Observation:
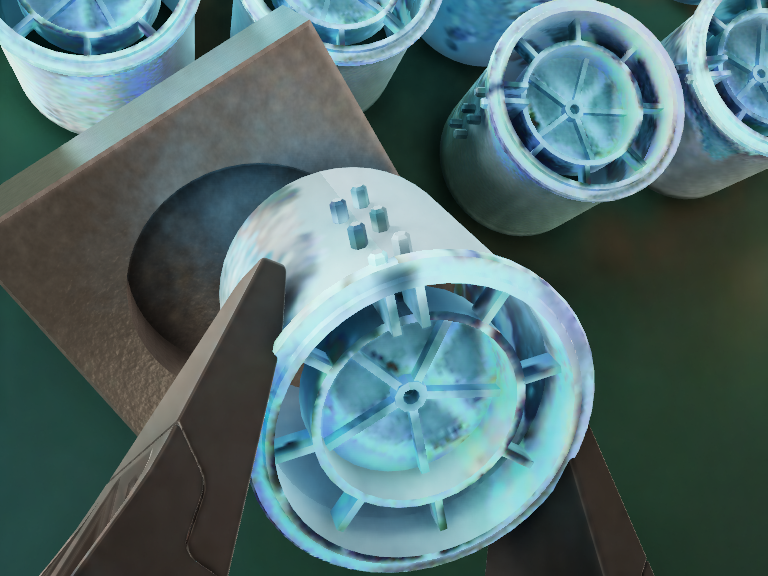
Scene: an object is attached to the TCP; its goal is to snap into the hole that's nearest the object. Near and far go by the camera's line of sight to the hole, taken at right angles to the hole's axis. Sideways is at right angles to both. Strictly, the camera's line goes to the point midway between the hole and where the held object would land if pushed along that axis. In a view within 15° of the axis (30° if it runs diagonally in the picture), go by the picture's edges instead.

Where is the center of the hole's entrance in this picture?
[257, 285]
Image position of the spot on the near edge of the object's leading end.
[293, 179]
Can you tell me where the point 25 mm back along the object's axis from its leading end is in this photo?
[377, 341]
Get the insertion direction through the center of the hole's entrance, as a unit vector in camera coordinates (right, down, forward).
[-0.27, -0.38, 0.88]
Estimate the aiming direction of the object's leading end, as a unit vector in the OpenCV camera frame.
[-0.28, -0.39, 0.88]
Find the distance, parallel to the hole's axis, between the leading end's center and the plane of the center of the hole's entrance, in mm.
12 mm
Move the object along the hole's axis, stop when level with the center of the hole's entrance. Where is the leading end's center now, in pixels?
[332, 267]
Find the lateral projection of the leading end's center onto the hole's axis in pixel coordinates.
[265, 307]
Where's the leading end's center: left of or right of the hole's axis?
right
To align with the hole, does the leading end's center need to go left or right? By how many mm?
16 mm left
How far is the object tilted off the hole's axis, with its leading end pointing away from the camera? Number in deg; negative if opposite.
0
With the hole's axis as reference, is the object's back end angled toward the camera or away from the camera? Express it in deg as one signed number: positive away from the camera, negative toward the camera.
0
